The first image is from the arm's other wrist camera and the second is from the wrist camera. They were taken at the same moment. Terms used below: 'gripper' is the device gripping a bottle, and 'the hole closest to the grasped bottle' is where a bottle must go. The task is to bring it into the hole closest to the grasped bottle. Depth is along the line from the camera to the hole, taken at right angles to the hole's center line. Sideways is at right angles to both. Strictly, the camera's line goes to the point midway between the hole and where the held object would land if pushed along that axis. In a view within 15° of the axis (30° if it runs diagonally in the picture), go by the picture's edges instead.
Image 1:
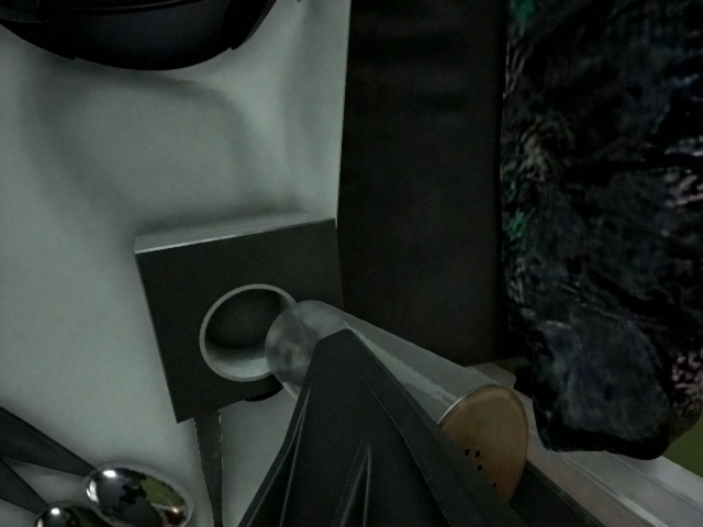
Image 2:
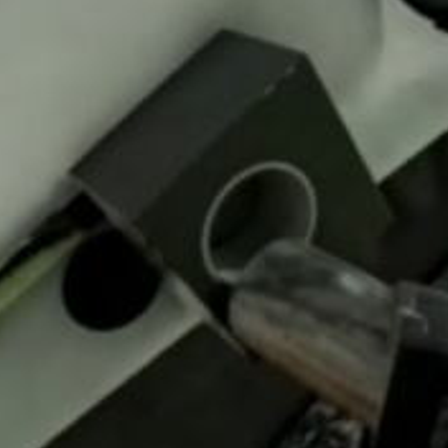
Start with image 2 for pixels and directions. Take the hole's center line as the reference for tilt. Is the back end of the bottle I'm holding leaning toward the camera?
No.
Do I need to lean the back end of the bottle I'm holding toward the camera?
Yes.
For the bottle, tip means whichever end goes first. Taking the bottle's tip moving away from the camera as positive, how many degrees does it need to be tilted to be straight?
5.4°
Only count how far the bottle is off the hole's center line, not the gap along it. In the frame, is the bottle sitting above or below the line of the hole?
Below
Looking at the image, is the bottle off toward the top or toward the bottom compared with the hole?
It's off toward the bottom of the image.
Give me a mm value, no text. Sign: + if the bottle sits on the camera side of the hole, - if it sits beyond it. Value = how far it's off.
-14.9
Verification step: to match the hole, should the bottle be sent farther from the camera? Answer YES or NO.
NO
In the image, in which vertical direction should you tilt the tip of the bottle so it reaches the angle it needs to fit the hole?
Up
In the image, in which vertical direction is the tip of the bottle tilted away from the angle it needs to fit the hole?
Down
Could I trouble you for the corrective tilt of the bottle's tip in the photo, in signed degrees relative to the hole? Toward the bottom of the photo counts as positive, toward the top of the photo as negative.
-3.5°
